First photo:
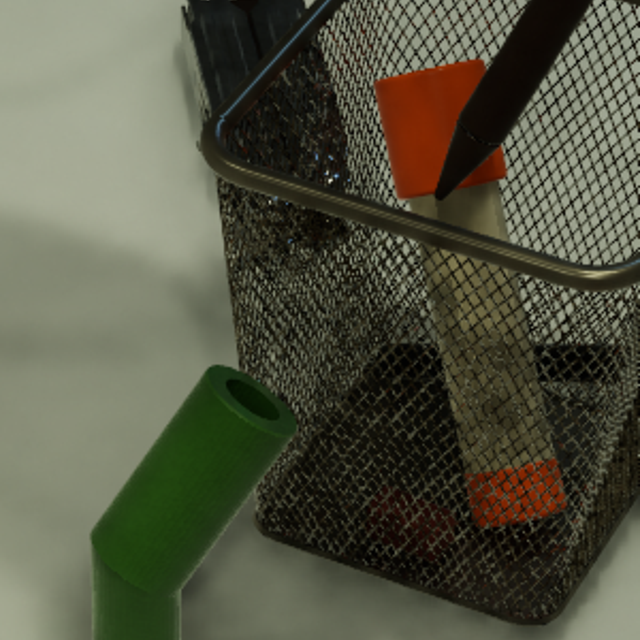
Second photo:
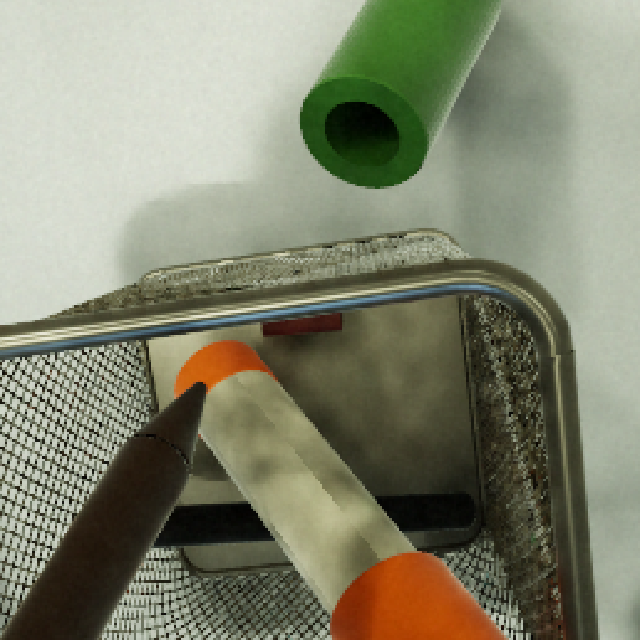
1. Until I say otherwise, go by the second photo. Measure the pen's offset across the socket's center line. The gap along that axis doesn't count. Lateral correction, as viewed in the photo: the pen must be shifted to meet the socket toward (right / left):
Right
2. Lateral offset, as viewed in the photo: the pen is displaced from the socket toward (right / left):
Left
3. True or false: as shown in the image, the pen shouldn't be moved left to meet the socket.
True
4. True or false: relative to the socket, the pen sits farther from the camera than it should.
True
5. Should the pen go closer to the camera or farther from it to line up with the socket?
Closer
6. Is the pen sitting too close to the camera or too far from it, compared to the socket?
Too far
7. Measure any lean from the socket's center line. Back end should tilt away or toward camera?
away
